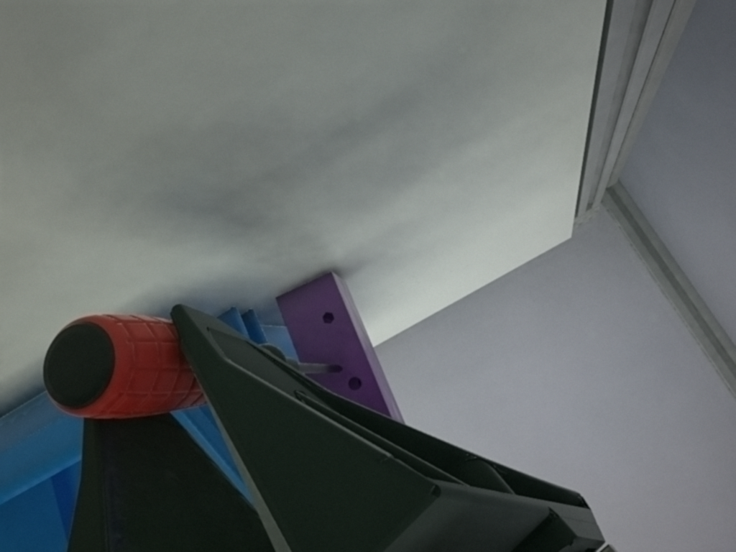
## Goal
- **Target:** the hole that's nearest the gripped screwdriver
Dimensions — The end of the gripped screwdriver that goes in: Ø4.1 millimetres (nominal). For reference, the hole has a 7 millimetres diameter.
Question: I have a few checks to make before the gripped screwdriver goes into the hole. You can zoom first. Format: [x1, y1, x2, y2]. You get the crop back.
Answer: [290, 320, 390, 420]
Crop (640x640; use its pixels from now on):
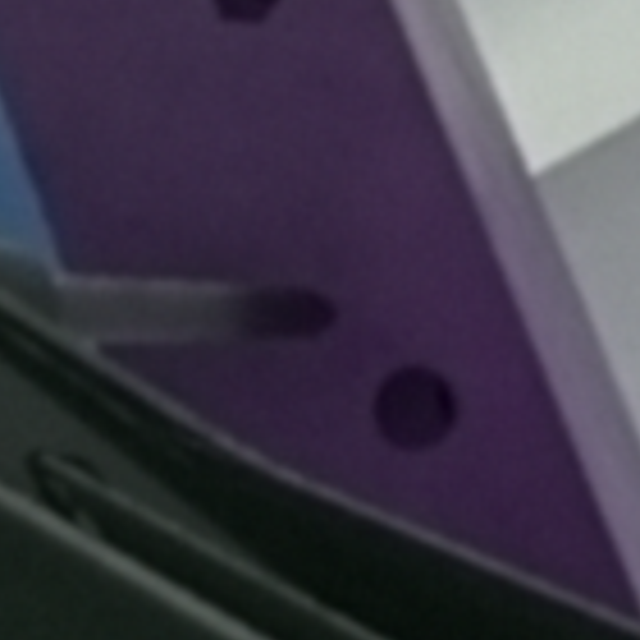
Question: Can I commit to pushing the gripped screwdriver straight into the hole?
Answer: Not yet. Swing the gripped screwdriver's rear end 5° to the right, pivoting on its leading end. Move the gripped screwdriver 6.7 mm to the right and 7.6 mm toward the bottom of the picture. Then push it straight in.
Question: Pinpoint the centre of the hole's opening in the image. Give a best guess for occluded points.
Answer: (414, 408)
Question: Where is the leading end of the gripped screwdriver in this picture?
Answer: (328, 314)
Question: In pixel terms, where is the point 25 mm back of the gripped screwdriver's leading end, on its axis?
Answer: (223, 312)
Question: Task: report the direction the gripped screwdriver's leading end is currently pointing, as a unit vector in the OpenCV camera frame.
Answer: [0.26, 0.19, 0.95]
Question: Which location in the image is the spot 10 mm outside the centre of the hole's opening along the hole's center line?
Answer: (388, 414)
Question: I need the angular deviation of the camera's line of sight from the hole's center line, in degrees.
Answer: 12°
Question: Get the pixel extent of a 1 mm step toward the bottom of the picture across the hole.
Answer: 12.5
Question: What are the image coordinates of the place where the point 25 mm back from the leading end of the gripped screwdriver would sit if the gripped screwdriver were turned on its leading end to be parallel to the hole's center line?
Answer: (251, 319)
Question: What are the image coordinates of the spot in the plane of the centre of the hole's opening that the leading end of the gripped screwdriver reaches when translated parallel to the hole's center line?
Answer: (335, 313)
